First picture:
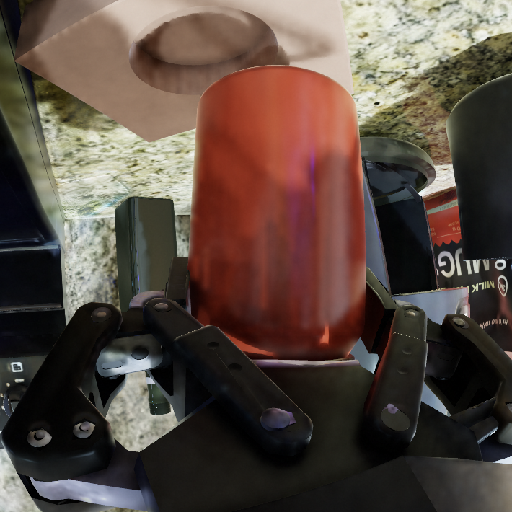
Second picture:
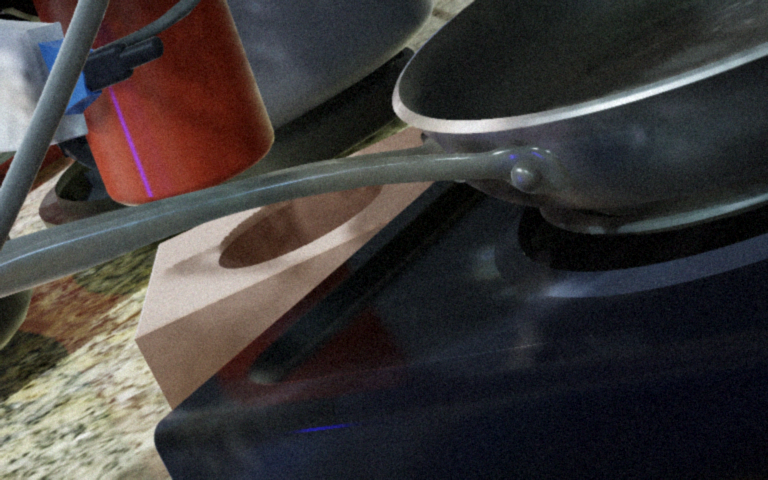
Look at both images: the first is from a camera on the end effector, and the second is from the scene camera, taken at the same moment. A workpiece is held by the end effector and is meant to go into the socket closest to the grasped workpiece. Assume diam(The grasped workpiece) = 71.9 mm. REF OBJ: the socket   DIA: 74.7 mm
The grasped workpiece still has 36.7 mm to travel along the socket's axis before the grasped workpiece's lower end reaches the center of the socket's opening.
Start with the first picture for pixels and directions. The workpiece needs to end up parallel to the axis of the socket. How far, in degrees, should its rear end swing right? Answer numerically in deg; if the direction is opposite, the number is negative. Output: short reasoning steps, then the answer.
Leading end at [276, 107]
50 mm back along its center line: [277, 210]
If it were straight, that would be at [293, 210]
The difference has a component of 15.7 px left
At about 2.37 px/mm, that's 15.7 / 2.37 = 6.6 mm
Its rear end leans asin(6.6 / 50) = 8° that way, so its leading end points right
So: 8
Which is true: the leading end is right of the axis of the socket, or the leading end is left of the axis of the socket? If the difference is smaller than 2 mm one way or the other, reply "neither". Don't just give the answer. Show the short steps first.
Leading end at [276, 107], socket at [203, 56]
Gap along the axis ≈ 36.7 mm
Pushed straight in, it lands at [265, 46]
Its miss has a component of 62.1 px right
Scale that way ≈ 2.01 px/mm
Offset = 62.1 / 2.01 = 30.9 mm
So: Right
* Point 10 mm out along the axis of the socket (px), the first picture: [205, 71]
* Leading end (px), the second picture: [194, 171]
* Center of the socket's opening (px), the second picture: [300, 222]
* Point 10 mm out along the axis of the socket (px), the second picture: [289, 200]
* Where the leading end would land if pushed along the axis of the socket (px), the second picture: [234, 249]
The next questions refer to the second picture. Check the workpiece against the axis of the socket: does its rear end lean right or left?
Right
